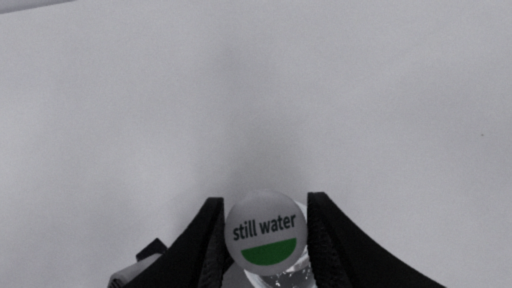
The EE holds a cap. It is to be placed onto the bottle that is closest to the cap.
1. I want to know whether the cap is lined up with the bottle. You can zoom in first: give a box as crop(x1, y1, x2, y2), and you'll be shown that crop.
crop(160, 118, 330, 288)
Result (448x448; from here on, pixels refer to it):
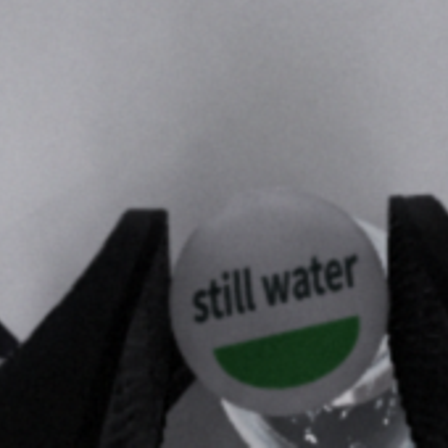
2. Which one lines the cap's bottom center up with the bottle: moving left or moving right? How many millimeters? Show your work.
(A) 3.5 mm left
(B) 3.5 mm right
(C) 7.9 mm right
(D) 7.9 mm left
Bottom at (277, 291), bottle at (329, 290)
Gap along the axis ≈ 5.5 mm
Pushed straight on, it lands at (279, 297)
Its miss has a component of 50.1 px left
Scale that way ≈ 6.32 px/mm
Offset = 50.1 / 6.32 = 7.9 mm
Answer: C
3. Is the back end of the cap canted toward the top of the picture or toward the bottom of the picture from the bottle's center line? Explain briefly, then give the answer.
Bottom at (277, 291)
10 mm back along its center line: (279, 299)
If it were straight, that would be at (271, 279)
The difference has a component of 19.5 px toward the bottom of the picture
At about 7.21 px/mm, that's 19.5 / 7.21 = 2.7 mm
Its back end leans asin(2.7 / 10) = 16° that way, so its bottom points toward the top of the picture
Answer: down
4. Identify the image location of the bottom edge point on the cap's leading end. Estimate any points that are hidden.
(277, 399)
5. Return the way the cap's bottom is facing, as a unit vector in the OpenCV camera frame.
[0.00, 0.16, 0.99]
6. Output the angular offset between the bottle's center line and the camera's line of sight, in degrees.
10
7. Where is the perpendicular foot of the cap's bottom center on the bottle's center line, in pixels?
(328, 283)
